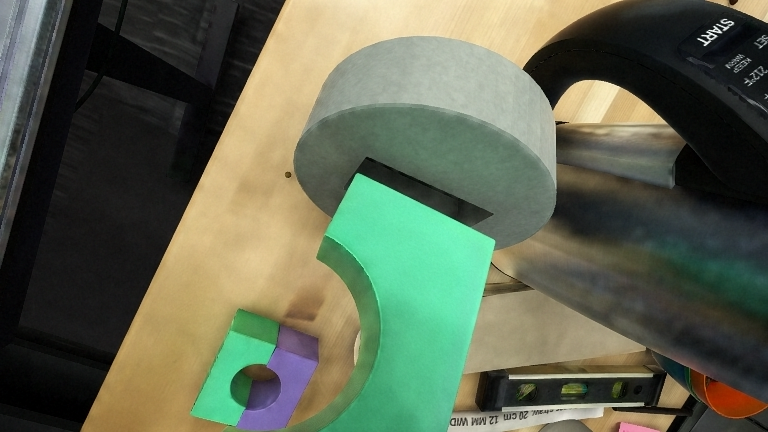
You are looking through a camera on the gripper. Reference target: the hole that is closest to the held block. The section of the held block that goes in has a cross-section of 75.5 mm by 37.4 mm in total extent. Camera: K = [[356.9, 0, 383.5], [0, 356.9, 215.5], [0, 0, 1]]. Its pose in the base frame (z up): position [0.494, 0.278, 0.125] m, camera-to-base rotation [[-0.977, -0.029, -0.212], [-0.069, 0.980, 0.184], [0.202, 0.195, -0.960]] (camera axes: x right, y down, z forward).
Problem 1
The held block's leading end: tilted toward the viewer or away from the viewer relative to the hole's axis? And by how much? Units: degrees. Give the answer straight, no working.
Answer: 1° away
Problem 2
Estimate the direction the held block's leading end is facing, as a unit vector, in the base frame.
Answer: [-0.43, -0.73, -0.53]
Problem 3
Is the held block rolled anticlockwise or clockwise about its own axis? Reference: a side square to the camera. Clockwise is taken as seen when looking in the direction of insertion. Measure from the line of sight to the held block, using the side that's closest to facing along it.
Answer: Clockwise
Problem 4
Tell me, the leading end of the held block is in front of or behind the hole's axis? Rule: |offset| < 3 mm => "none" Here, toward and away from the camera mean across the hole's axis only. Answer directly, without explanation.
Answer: In front
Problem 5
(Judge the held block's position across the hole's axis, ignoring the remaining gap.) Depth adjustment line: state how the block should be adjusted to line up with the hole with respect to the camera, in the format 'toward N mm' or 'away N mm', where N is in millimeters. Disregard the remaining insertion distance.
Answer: away 4.2 mm
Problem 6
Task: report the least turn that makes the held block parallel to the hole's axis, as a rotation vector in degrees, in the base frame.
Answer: [0, -5, 7]
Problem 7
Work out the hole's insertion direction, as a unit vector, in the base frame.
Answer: [-0.29, -0.77, -0.57]
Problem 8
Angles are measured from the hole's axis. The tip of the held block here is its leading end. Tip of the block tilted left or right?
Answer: Right
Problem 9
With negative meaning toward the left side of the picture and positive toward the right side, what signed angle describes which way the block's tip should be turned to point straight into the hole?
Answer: -9°
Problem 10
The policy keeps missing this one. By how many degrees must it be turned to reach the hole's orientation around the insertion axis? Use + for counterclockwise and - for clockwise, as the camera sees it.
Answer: -8°
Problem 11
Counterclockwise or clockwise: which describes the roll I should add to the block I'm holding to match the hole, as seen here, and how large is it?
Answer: Clockwise, 8°.
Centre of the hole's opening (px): (416, 201)
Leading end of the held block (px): (414, 220)
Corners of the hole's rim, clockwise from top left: (366, 155), (494, 214), (454, 236), (342, 189)
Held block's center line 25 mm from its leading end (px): (398, 261)
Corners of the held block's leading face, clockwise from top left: (357, 170), (496, 240), (461, 261), (344, 203)
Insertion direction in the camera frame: [0.22, -0.86, 0.47]
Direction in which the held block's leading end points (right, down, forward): [0.36, -0.81, 0.47]
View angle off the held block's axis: 61°
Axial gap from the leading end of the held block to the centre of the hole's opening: 14.4 mm
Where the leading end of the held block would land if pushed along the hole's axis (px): (419, 197)
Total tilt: 9°
